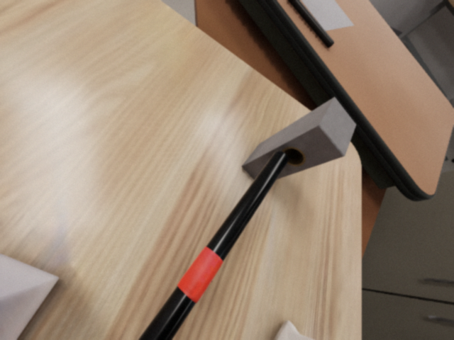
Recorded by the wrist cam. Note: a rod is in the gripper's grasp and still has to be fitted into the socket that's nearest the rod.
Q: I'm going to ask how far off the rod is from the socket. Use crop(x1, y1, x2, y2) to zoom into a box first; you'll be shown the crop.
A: crop(230, 110, 330, 210)
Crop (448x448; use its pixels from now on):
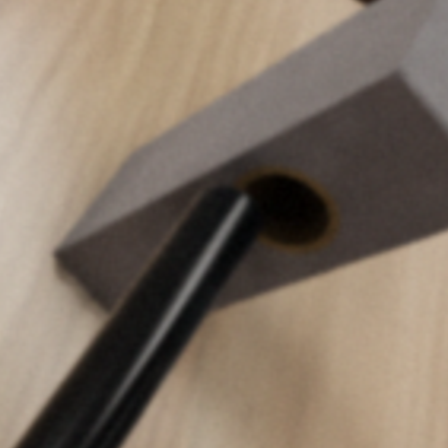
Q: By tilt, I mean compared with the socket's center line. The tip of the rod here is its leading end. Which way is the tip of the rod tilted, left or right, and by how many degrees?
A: Right, 2 degrees
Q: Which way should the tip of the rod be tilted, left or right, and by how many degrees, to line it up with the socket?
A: Left, 2 degrees
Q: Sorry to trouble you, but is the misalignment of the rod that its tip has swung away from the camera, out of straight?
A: No
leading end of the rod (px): (231, 209)
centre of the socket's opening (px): (283, 210)
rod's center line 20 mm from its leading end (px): (172, 294)
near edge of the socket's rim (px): (302, 181)
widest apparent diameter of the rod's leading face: 73 px
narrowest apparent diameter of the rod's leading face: 49 px
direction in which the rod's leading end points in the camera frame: [0.57, -0.66, 0.49]
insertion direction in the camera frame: [0.54, -0.65, 0.54]
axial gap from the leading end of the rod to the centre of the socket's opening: 0.0055 m
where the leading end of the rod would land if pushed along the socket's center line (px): (245, 188)
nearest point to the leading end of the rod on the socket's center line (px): (270, 232)
